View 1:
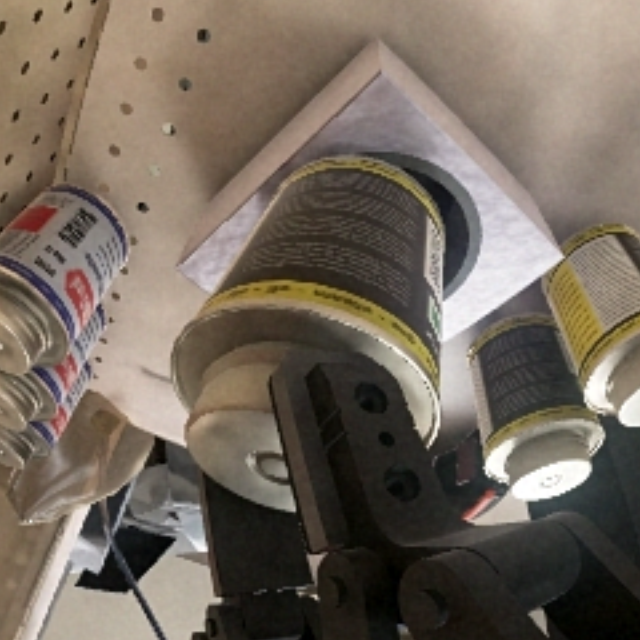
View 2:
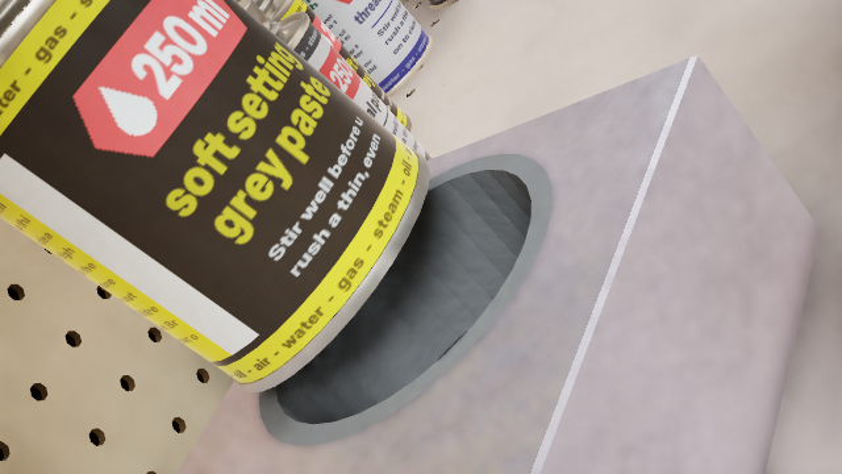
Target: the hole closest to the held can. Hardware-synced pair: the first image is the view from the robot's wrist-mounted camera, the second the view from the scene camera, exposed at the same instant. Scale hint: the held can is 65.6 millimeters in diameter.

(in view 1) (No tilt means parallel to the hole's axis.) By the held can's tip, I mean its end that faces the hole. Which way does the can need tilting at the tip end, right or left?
Left
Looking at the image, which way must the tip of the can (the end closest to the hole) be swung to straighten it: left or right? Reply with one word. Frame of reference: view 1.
left
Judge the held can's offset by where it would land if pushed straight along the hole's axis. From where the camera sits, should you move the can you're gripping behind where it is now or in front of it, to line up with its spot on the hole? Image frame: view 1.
Behind
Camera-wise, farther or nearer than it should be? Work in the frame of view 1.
Nearer
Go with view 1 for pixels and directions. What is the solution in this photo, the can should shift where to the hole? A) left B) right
B
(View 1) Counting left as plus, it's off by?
9.1 mm
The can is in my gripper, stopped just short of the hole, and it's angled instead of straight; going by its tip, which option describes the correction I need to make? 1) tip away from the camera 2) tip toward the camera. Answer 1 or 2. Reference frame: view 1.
2
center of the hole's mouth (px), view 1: [377, 247]
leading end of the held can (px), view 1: [353, 238]
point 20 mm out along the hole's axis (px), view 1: [378, 280]
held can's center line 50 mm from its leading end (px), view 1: [324, 330]
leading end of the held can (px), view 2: [331, 268]
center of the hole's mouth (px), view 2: [397, 288]
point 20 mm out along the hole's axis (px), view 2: [336, 226]
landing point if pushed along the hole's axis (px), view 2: [359, 295]
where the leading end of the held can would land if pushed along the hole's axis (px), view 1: [354, 224]
